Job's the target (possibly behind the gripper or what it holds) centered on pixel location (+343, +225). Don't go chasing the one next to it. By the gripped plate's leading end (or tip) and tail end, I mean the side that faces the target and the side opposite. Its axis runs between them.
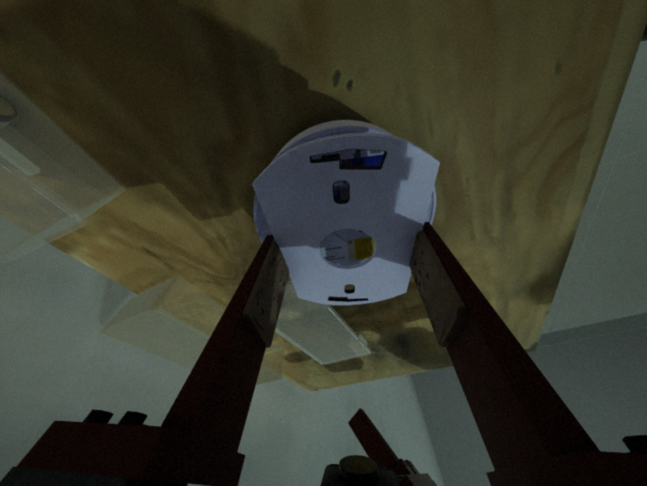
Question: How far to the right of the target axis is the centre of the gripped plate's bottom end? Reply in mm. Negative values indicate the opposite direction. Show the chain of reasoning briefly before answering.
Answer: Leading end at (345, 247), target at (343, 225)
Gap along the axis ≈ 24.0 mm
Pushed straight on, it lands at (341, 219)
Its miss has a component of 0.7 px left
Scale that way ≈ 1.83 px/mm
Offset = 0.7 / 1.83 = 0.4 mm
Answer: -0.4
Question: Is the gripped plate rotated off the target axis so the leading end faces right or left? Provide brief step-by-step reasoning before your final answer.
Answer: Leading end at (345, 247)
10 mm back along its center line: (346, 265)
If it were straight, that would be at (348, 263)
The difference has a component of 1.9 px left
At about 2.42 px/mm, that's 1.9 / 2.42 = 0.8 mm
Its tail end leans asin(0.8 / 10) = 5° that way, so its leading end points right
Answer: Right
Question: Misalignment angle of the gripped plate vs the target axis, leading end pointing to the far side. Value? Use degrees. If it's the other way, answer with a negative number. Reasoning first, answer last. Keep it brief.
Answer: If it were straight, the gripped plate would be seen about 41° from end-on
It's seen about 46° from end-on
Its tail end leans 46 - 41 = 5° to the far side, so its leading end points to the near side
Answer: -5
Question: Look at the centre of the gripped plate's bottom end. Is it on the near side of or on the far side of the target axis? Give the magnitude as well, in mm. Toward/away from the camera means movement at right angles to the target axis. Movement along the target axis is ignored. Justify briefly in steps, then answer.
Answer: Leading end at (345, 247), target at (343, 225)
Gap along the axis ≈ 24.0 mm
Pushed straight on, it lands at (341, 219)
Its miss has a component of 6.3 px to the near side
Scale that way ≈ 1.52 px/mm
Offset = 6.3 / 1.52 = 4.1 mm
Answer: Near side, 4.1 mm
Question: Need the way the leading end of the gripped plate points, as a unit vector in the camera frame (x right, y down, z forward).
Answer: [0.05, -0.70, 0.71]
